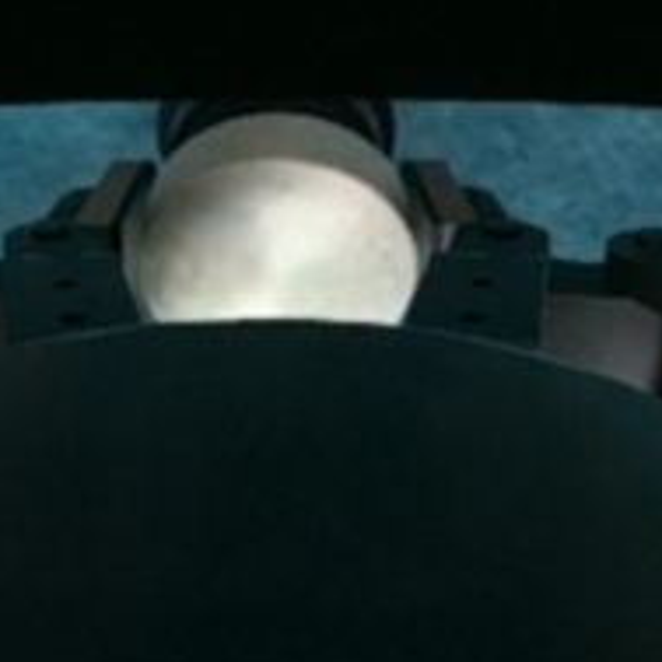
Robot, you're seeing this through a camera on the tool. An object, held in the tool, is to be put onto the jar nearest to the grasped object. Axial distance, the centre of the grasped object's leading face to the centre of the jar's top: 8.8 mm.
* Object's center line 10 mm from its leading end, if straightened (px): (277, 265)
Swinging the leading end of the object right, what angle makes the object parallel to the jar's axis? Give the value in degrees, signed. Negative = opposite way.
0
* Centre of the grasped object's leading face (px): (277, 224)
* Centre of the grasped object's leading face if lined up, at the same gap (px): (273, 213)
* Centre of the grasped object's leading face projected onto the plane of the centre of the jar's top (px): (278, 191)
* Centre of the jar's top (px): (274, 180)
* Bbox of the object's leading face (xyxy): [145, 111, 410, 322]
